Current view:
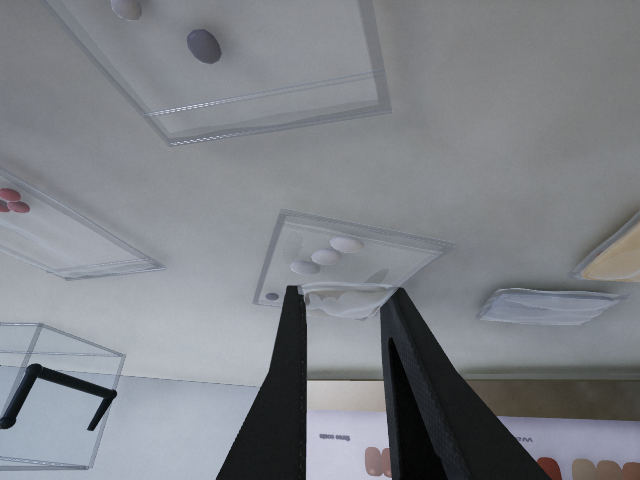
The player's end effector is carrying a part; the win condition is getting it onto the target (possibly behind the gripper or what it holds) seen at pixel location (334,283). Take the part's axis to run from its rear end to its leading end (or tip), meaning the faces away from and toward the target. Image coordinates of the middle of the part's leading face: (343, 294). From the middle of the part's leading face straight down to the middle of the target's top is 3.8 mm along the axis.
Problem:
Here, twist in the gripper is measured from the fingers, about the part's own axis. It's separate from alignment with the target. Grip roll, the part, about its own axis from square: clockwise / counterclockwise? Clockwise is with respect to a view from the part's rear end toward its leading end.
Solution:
Counterclockwise

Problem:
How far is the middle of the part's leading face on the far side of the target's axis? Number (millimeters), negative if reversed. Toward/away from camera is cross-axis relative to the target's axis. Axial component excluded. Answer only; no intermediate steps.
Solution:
0

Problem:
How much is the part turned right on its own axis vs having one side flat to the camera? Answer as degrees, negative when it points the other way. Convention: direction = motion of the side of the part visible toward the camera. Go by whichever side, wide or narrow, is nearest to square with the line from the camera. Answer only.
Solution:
4

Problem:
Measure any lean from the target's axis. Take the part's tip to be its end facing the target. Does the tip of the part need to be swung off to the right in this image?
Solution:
Yes.

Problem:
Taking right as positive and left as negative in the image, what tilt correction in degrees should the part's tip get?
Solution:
4°

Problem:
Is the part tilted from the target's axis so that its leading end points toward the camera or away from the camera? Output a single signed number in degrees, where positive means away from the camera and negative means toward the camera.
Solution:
-7

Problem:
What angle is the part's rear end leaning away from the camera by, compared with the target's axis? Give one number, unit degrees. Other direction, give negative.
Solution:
7

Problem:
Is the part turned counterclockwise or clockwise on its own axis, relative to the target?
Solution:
Counterclockwise

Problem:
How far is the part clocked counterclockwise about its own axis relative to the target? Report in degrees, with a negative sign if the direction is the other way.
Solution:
12
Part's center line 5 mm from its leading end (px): (343, 309)
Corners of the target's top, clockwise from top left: (278, 214), (458, 248), (366, 323), (252, 305)
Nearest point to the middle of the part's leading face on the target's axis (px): (333, 293)
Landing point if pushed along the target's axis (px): (343, 283)
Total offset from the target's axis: 3 mm
